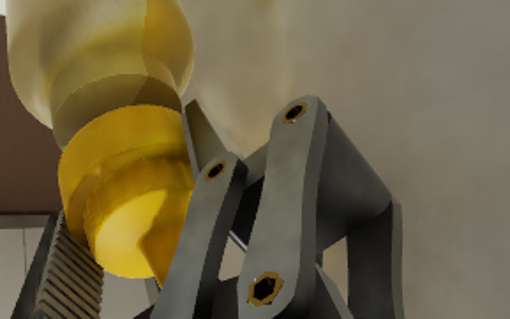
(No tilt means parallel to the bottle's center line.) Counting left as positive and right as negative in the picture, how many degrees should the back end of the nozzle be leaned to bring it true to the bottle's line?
4°
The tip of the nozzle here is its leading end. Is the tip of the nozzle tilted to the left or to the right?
The tip is tilted to the left.
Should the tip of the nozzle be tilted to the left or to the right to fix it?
The tip should be tilted to the right.
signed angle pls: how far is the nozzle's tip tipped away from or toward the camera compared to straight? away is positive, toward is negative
+8°
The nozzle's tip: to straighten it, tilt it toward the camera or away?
Toward, by 8°.
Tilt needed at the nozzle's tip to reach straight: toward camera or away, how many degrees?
Toward, 8°
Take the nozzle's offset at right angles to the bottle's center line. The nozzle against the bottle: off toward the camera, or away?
away
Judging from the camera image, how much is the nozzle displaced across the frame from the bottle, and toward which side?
1 mm toward the right
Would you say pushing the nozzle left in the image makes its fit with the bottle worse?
No
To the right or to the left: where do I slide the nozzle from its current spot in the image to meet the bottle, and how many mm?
To the left, 1 mm
